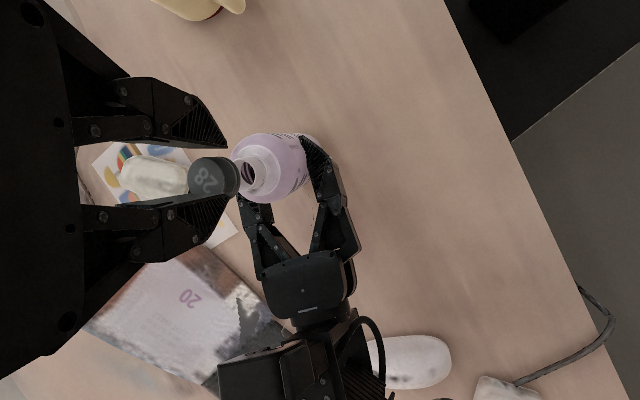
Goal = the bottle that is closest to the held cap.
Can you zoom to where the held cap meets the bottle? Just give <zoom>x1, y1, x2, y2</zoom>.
<zoom>170, 130, 270, 230</zoom>
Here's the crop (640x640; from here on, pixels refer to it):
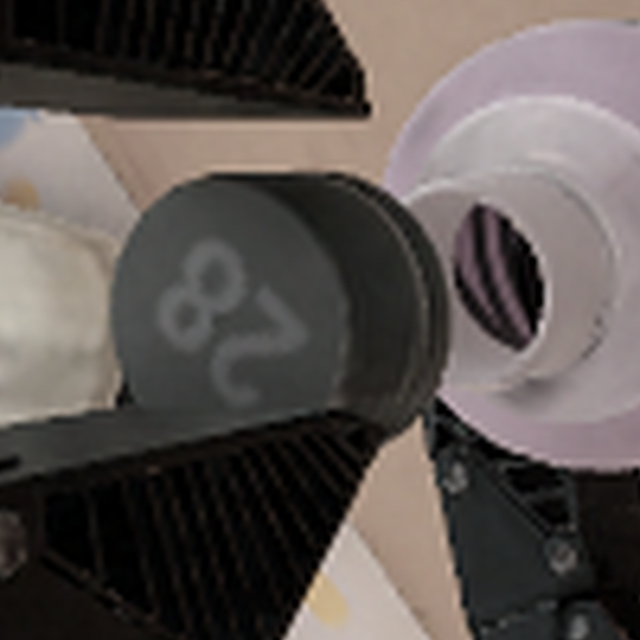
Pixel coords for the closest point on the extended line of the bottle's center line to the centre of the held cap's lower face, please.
(369, 314)
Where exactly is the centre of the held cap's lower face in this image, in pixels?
(332, 314)
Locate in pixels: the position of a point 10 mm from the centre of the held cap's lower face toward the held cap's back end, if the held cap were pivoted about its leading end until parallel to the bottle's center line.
(280, 329)
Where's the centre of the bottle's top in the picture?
(459, 289)
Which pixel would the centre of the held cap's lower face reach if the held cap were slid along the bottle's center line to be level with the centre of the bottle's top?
(424, 289)
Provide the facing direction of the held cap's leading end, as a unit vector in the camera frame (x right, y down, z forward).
[0.30, -0.11, 0.95]
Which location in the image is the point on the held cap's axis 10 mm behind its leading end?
(271, 319)
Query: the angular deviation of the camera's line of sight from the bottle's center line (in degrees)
28
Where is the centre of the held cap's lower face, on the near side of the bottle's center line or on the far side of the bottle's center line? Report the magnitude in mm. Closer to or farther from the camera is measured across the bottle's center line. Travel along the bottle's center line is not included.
4 mm to the far side
